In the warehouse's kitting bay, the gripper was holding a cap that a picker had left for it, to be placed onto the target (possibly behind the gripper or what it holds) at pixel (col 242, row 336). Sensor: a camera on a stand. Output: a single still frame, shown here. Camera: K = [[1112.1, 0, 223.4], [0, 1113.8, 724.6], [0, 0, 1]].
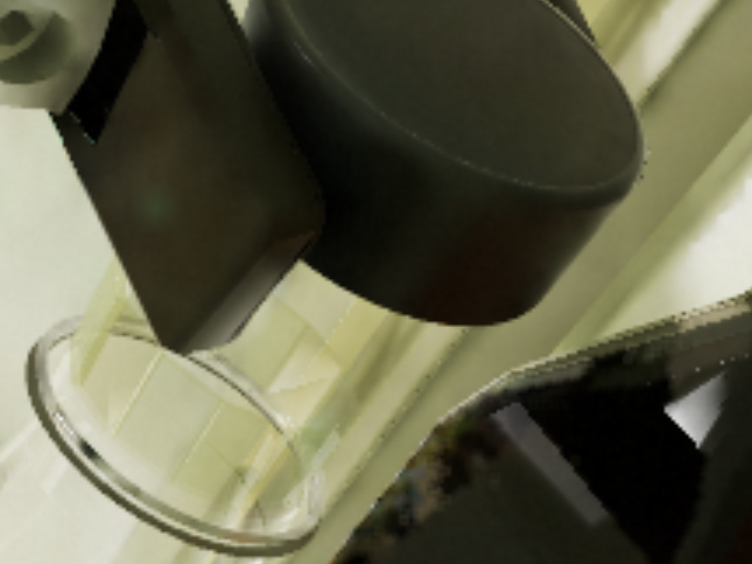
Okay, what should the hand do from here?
Swing the cap's tail end 4.3 degrees right and 13.3 degrees to the far side, pivoting on its bottom. Shift the cap 4.8 mm left and 1.7 mm to the far side. Then push it straight on.
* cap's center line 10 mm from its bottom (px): (438, 101)
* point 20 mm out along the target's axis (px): (339, 179)
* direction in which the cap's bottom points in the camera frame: [-0.36, 0.47, 0.81]
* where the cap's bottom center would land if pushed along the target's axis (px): (274, 366)
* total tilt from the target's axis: 14.0 degrees
